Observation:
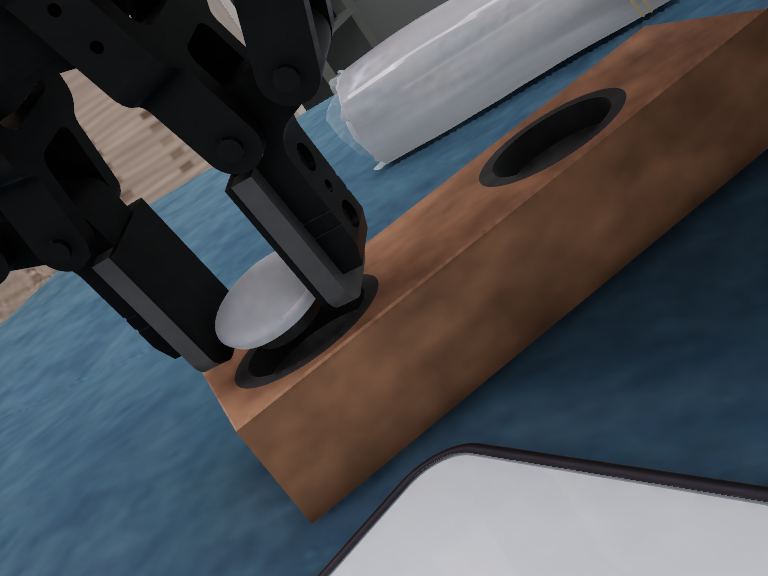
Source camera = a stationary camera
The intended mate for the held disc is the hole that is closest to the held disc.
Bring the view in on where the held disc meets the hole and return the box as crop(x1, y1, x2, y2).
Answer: crop(160, 220, 390, 450)
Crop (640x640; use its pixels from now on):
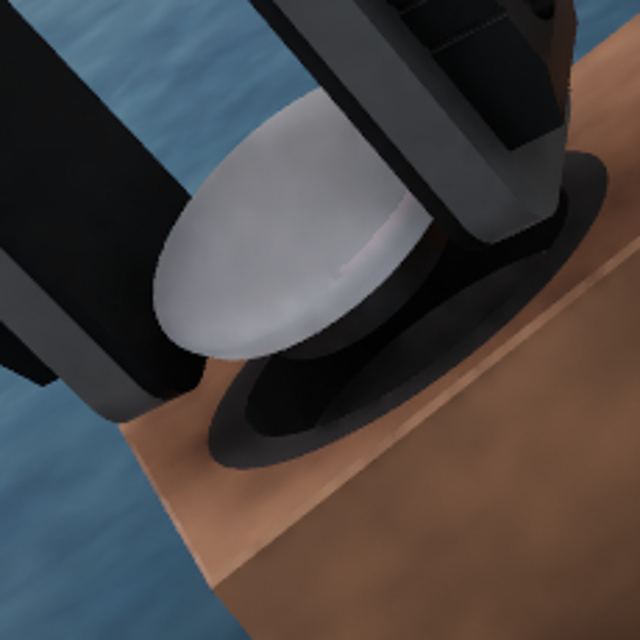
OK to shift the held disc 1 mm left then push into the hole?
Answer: No. That move goes the wrong way. Tilt the held disc's tail end 5° right and 12° away from the camera, pivoting on its bottom. Move the held disc 1 mm right. Then push it straight in.
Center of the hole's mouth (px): (405, 304)
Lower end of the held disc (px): (358, 268)
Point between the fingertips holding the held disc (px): (300, 201)
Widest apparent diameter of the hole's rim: 395 px
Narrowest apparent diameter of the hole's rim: 119 px
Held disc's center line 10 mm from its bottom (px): (283, 188)
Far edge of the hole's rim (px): (371, 260)
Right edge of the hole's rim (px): (562, 185)
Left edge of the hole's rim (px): (247, 424)
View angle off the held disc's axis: 61°
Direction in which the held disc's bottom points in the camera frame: [0.55, 0.65, 0.52]
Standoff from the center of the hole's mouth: 5 mm
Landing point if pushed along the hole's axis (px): (395, 317)
